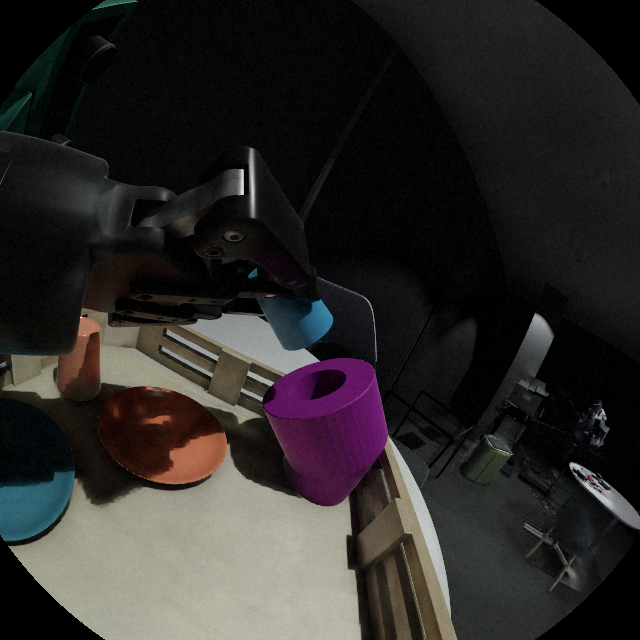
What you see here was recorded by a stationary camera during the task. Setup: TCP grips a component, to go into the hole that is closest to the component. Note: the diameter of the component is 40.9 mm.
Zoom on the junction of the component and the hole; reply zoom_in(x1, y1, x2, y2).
zoom_in(210, 280, 390, 460)
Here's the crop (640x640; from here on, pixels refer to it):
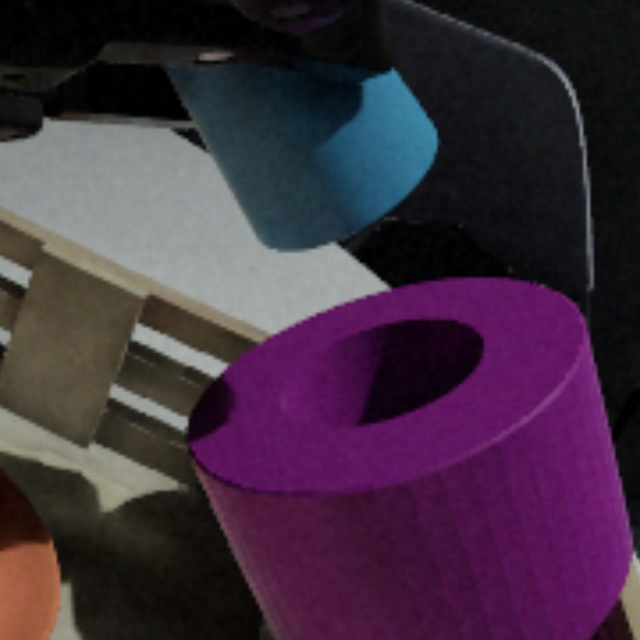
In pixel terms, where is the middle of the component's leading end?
[344, 181]
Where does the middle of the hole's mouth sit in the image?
[380, 368]
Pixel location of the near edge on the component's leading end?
[367, 228]
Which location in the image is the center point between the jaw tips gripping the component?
[280, 46]
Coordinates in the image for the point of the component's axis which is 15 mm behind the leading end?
[307, 120]
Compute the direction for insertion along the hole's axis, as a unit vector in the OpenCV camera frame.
[0.28, 0.93, 0.22]
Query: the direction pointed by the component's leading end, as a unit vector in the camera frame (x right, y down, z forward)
[0.45, 0.77, 0.44]
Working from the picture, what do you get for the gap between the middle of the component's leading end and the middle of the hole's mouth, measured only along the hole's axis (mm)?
39
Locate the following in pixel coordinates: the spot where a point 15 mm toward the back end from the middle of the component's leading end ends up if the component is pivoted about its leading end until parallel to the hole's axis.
[322, 108]
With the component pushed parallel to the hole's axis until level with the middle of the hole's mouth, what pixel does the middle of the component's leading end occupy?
[399, 354]
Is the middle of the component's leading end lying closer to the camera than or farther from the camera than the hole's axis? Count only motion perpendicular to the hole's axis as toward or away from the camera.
Farther
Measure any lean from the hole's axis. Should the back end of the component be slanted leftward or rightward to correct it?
It should be slanted rightward.
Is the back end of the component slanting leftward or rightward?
It slants leftward.
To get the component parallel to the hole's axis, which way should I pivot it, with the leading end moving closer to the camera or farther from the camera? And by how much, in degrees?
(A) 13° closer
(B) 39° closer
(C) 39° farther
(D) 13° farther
A
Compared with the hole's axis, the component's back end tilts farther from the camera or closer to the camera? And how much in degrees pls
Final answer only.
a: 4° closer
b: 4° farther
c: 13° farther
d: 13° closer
d
